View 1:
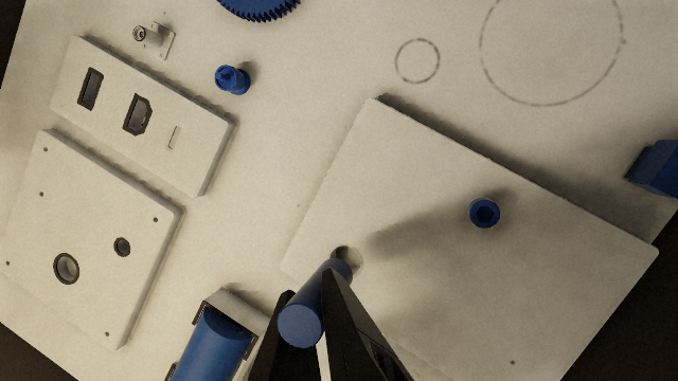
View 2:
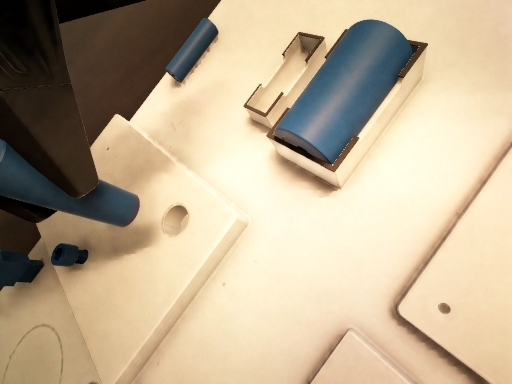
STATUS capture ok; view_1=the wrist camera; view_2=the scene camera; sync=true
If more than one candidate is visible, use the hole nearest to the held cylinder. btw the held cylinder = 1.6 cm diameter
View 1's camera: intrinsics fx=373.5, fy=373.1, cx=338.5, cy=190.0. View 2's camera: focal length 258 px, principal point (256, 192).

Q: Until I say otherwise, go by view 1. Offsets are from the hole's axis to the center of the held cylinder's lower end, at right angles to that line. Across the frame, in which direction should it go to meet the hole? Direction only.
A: left
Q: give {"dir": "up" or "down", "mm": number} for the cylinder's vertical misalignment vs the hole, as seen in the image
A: {"dir": "up", "mm": 2.7}
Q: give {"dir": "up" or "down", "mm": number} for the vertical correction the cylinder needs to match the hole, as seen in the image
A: {"dir": "down", "mm": 2.7}
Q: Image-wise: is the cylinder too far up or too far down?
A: Too far up
